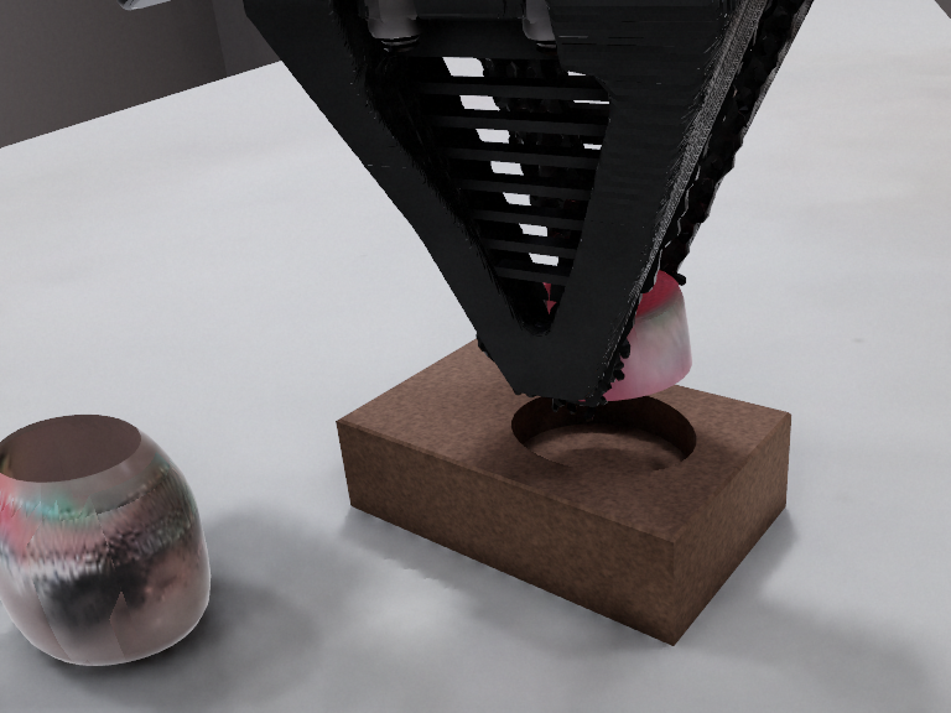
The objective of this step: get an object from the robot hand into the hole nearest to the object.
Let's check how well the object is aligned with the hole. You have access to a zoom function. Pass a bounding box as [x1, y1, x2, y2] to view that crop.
[420, 320, 730, 630]
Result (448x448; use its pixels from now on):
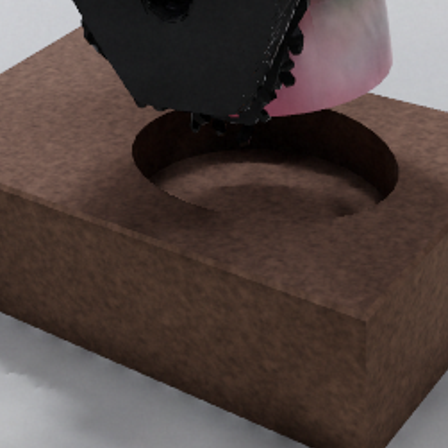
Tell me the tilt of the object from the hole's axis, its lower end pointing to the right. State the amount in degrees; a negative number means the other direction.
8
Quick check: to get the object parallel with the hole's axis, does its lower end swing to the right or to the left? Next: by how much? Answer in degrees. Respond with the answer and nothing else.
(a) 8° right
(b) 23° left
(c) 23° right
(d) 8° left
d
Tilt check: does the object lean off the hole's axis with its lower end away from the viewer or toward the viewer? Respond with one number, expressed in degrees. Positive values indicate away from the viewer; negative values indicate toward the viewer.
1
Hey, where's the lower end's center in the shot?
(261, 58)
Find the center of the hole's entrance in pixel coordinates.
(265, 153)
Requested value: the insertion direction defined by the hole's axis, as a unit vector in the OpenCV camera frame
[0.09, 0.90, 0.42]
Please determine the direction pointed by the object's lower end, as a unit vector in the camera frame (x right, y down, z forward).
[0.22, 0.88, 0.42]
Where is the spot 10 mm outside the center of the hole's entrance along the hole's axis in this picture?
(262, 84)
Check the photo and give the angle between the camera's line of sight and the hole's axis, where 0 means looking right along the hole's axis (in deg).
60°
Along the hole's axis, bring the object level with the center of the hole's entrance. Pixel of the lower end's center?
(264, 152)
